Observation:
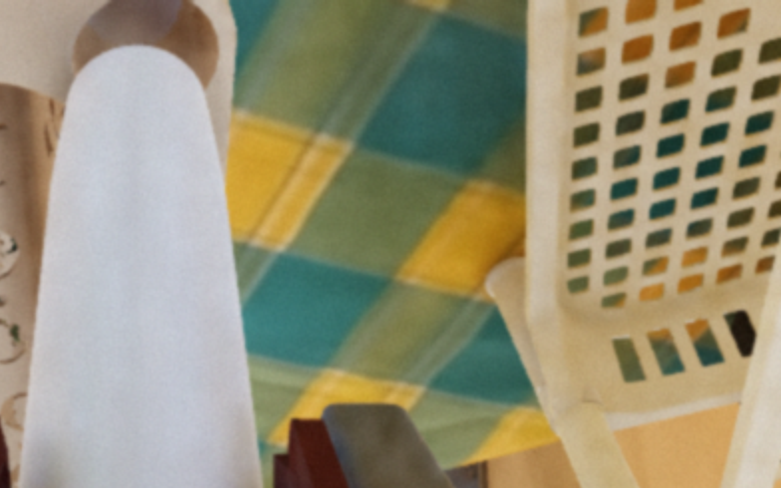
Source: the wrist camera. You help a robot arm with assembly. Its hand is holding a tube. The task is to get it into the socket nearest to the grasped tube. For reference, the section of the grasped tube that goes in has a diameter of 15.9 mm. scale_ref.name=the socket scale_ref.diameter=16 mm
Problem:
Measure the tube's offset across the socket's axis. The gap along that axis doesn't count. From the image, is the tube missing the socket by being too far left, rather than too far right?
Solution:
Yes

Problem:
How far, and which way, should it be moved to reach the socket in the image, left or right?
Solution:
2.1 mm right

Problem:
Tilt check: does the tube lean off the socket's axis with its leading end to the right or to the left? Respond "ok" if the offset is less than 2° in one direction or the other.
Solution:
right

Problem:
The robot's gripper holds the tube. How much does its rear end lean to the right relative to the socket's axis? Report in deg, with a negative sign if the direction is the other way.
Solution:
-5

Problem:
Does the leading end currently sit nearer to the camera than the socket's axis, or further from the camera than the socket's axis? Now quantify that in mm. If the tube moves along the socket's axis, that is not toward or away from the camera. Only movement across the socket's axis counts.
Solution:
1.9 mm further

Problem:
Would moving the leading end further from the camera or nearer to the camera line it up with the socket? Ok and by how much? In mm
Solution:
1.9 mm nearer

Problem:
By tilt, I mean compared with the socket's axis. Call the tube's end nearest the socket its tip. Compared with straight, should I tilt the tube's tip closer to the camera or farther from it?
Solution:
Closer to the camera.

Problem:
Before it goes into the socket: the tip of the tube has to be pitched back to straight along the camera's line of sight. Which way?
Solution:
Toward the lens

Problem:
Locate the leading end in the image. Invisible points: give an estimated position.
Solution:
(136, 109)

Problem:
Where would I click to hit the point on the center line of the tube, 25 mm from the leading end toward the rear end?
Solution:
(137, 240)

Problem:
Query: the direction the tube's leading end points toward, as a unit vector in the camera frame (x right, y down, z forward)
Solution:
[-0.01, -0.67, 0.74]

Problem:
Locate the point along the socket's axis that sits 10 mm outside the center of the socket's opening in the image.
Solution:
(157, 112)

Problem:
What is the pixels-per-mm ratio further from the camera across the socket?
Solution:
7.9

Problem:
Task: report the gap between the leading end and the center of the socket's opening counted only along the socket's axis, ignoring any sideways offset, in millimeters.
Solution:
6.1

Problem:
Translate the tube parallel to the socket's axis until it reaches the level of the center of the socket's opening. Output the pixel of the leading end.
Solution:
(130, 77)

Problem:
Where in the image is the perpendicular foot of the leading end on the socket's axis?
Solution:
(152, 91)

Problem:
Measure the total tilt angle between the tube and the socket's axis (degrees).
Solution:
10
